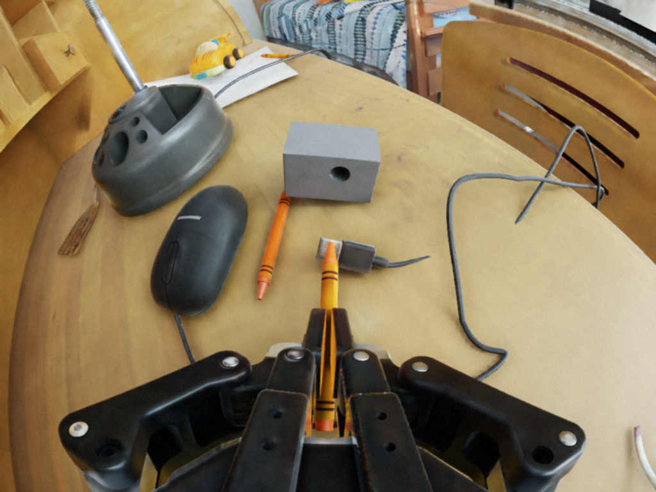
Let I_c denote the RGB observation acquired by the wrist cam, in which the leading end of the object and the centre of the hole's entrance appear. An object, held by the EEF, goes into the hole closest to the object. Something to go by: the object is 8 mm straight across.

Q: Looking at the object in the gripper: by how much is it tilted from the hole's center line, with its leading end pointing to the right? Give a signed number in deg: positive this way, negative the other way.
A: -1
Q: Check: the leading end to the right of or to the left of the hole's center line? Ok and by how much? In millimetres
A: Left, 3.4 mm
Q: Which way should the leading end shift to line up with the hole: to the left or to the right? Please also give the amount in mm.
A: Right, 3.4 mm
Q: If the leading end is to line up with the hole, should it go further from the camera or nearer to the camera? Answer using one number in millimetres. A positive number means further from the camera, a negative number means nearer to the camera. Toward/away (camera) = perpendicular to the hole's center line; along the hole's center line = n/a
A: -1.8
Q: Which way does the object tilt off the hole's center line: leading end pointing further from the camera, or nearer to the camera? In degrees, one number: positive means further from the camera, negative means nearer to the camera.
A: -7
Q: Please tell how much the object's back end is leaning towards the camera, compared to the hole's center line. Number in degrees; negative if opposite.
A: -7
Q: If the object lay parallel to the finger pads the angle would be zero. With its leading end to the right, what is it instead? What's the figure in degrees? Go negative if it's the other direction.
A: 0
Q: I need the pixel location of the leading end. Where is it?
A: x=331, y=242
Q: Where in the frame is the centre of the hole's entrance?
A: x=339, y=174
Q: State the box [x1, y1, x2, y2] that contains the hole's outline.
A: [329, 166, 350, 182]
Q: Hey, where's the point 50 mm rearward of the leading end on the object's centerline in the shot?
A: x=327, y=339
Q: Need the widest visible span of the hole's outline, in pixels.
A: 21 px
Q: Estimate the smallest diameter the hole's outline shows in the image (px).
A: 15 px
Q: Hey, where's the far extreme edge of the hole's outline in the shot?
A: x=339, y=181
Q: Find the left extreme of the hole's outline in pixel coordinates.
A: x=329, y=173
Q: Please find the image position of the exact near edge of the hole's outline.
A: x=340, y=166
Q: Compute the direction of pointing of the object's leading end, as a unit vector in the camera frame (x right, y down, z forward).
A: [0.04, -0.88, 0.48]
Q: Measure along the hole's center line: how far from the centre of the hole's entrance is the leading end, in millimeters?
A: 50.6 mm
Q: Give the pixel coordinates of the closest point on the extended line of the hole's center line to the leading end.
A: x=337, y=240
